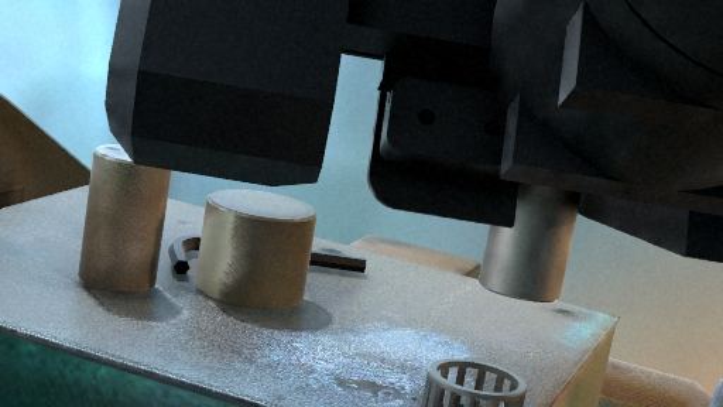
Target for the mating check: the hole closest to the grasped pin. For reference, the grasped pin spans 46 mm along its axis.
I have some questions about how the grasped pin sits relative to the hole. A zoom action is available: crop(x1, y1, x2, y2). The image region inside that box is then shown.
crop(330, 77, 660, 407)
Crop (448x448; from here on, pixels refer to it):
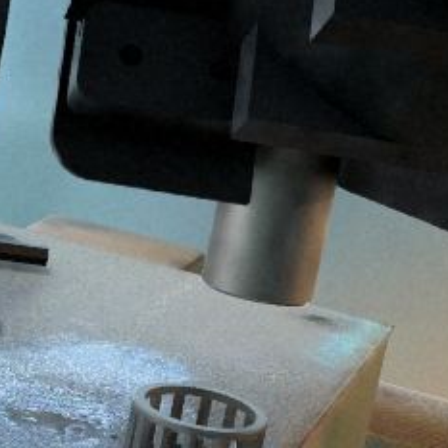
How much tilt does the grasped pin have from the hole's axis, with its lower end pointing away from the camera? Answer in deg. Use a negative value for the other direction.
-3
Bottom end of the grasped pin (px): [256, 291]
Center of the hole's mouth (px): [200, 406]
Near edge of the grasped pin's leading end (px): [254, 302]
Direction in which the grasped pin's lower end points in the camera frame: [-0.18, 0.97, 0.17]
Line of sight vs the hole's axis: 71°
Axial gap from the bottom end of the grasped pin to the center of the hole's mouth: 23 mm
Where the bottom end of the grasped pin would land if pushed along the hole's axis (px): [231, 412]
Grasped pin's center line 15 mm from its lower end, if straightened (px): [273, 210]
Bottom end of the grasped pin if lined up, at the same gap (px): [225, 285]
